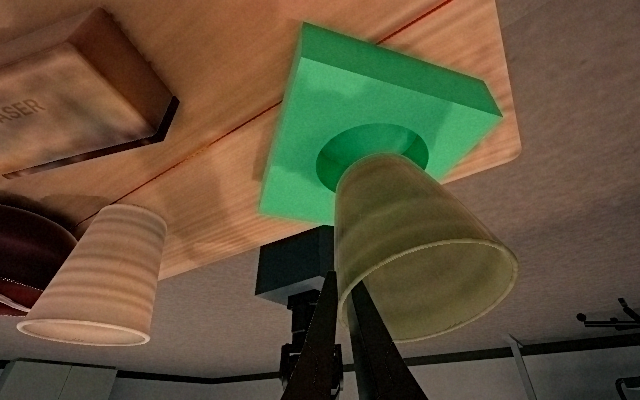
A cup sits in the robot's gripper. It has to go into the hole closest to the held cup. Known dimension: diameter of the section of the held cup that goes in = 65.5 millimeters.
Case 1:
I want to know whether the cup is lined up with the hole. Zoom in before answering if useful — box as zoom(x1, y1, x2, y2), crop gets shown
zoom(180, 80, 500, 400)
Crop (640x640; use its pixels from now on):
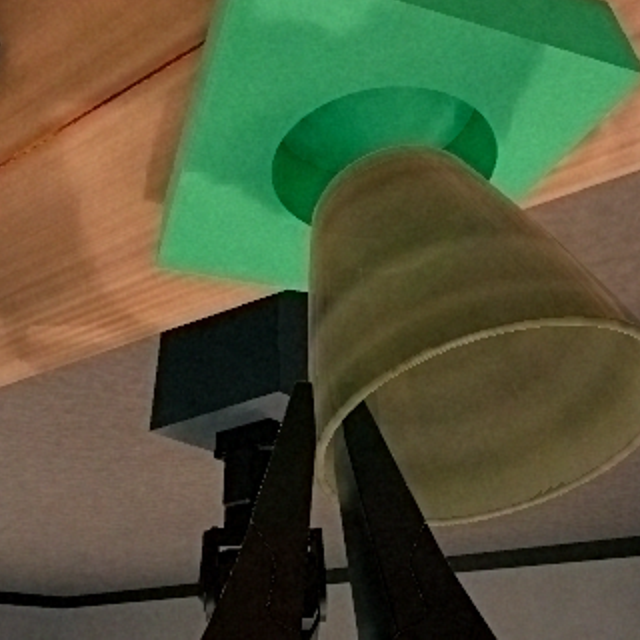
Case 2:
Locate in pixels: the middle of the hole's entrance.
[382, 173]
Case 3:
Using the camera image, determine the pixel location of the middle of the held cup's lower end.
[393, 213]
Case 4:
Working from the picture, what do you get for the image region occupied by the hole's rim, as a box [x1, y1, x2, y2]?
[271, 86, 497, 237]
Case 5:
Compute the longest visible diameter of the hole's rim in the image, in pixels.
227 px
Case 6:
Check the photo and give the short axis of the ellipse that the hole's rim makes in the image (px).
148 px
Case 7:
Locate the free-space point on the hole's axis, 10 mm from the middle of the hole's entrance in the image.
[385, 197]
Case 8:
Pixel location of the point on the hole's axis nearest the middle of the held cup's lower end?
[384, 193]
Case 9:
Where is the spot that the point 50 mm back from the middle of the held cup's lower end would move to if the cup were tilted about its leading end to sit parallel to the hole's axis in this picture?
[413, 357]
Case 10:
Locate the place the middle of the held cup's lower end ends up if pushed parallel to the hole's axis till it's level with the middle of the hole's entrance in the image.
[390, 194]
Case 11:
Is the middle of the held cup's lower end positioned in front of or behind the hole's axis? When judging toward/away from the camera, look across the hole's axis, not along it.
behind
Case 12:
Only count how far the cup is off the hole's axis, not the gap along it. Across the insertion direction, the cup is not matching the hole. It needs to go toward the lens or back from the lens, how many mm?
Toward the lens, 11 mm.
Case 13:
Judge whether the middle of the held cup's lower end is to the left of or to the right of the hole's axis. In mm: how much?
right, 2 mm
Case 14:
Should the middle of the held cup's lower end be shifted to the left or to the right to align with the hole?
left
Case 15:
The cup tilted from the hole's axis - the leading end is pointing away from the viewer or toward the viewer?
away
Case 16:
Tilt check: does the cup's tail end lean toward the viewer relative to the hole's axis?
yes
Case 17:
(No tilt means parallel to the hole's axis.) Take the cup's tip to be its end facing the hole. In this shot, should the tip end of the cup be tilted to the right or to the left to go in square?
It should be tilted to the right.
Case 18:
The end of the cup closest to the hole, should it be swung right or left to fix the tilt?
It should be swung right.
